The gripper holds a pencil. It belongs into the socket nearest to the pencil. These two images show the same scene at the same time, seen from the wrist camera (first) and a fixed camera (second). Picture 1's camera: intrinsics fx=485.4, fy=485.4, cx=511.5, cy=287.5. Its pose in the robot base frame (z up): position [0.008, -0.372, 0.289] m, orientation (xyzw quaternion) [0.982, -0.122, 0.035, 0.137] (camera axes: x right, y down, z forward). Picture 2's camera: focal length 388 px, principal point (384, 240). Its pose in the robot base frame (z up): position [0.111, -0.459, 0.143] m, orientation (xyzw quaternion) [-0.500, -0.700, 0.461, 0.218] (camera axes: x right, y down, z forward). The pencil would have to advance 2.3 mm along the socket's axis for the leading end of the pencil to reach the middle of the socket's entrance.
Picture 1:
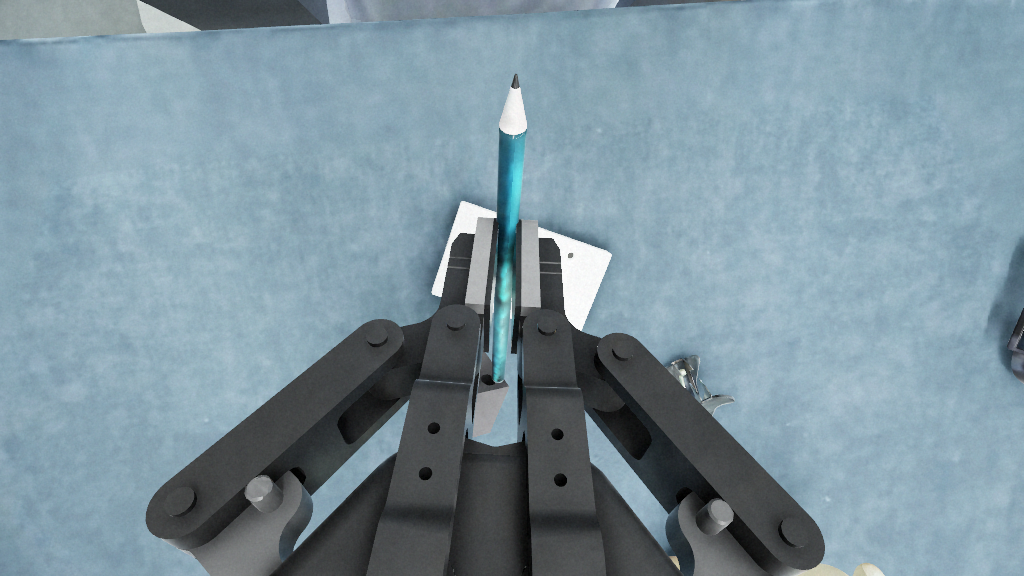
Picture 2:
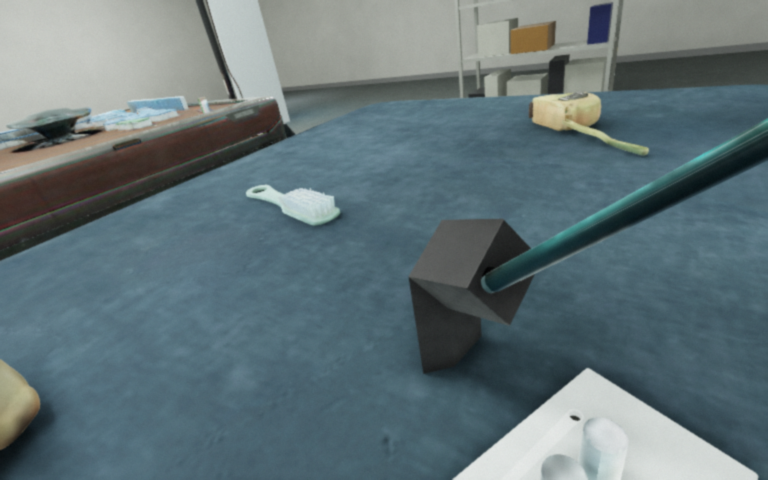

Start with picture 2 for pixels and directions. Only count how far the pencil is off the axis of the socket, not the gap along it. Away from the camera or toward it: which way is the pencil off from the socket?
toward
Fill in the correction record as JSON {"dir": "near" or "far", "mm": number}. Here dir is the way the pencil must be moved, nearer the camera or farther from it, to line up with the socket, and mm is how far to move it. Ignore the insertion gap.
{"dir": "far", "mm": 4}
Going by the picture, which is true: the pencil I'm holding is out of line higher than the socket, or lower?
lower
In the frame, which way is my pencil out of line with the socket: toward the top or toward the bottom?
bottom
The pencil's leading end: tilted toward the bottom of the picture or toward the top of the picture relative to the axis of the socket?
down
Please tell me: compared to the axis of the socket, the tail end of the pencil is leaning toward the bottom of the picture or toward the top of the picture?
up
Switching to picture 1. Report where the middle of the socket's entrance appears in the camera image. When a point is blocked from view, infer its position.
(488, 379)
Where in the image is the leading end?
(498, 377)
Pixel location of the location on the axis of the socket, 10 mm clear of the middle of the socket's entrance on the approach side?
(493, 365)
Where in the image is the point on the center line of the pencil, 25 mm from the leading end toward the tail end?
(499, 357)
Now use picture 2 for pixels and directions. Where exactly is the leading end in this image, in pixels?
(486, 285)
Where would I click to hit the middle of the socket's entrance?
(490, 277)
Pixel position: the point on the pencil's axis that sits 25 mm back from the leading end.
(543, 256)
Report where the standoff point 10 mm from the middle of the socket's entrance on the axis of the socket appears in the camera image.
(511, 280)
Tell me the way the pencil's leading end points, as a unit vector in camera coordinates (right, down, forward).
[-0.49, 0.45, 0.75]
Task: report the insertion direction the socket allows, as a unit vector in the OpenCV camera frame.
[-0.50, -0.03, 0.86]
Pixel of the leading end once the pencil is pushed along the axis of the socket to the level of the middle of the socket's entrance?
(482, 284)
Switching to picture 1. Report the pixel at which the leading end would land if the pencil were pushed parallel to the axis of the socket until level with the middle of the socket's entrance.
(496, 380)
